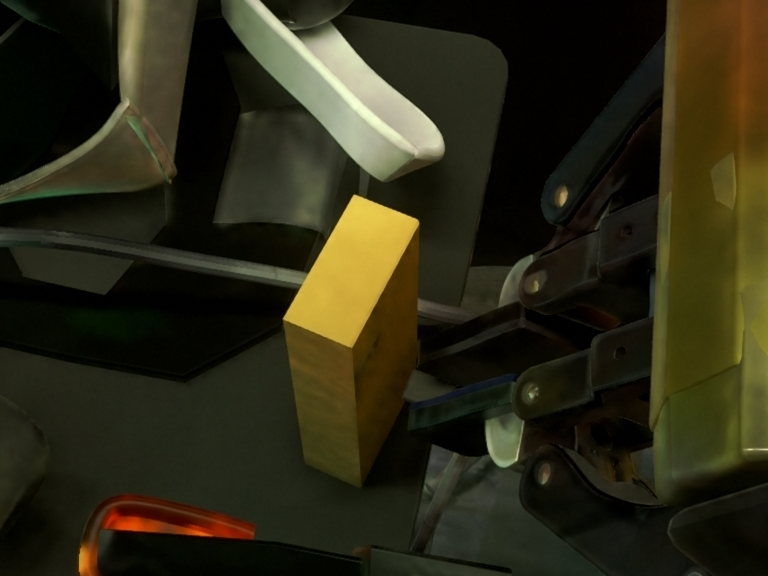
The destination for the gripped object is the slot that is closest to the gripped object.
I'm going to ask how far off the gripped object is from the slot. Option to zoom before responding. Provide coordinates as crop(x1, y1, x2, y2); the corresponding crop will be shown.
crop(340, 310, 470, 440)
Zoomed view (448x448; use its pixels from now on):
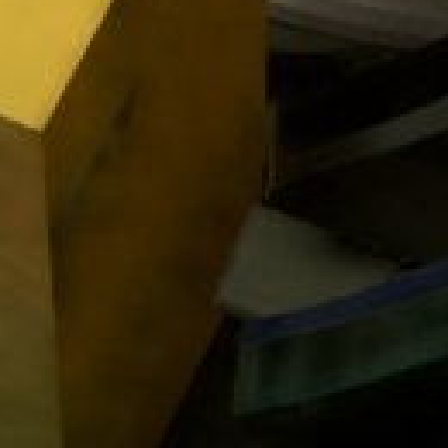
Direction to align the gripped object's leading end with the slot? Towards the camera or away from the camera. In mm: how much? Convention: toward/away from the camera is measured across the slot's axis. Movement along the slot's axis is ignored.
Towards, 8.3 mm
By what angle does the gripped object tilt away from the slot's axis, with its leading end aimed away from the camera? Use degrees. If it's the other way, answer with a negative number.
-8.3
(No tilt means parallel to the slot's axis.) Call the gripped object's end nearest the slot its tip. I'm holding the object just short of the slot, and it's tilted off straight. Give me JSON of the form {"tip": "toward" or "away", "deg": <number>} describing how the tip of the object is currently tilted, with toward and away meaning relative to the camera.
{"tip": "toward", "deg": 8.3}
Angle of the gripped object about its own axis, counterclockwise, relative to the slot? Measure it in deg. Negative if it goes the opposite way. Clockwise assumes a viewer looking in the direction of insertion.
+3.9
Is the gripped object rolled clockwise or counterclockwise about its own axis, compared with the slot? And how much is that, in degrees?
Counterclockwise, 3.9°
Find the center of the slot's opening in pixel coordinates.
(104, 152)
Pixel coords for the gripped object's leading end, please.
(229, 254)
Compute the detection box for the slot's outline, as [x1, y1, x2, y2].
[73, 87, 135, 217]
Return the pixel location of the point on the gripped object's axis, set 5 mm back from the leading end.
(298, 280)
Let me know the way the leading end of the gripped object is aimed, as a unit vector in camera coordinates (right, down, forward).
[-0.94, -0.35, 0.07]
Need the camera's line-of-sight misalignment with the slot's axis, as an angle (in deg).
78.0°
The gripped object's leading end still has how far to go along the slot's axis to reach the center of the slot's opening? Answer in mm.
9.1 mm
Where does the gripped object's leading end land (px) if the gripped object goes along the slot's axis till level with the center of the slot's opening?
(109, 203)
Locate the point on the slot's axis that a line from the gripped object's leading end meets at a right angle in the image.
(227, 203)
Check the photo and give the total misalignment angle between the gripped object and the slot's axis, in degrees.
8.6°
